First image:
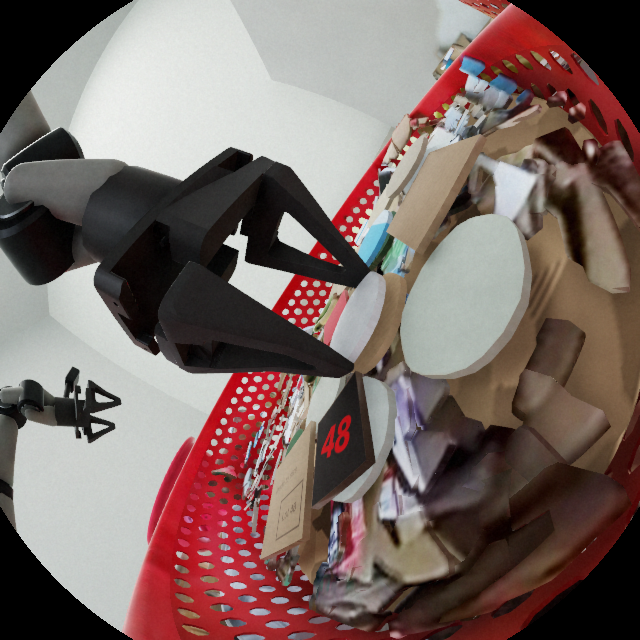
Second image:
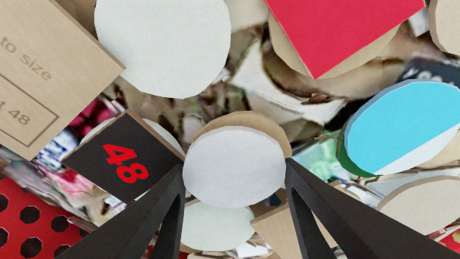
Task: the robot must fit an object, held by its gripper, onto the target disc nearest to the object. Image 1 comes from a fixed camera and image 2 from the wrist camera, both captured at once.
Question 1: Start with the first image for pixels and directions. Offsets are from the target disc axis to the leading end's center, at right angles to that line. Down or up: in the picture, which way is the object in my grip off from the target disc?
down
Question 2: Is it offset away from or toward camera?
Toward
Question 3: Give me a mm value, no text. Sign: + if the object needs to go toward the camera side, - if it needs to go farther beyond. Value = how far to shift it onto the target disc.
-2
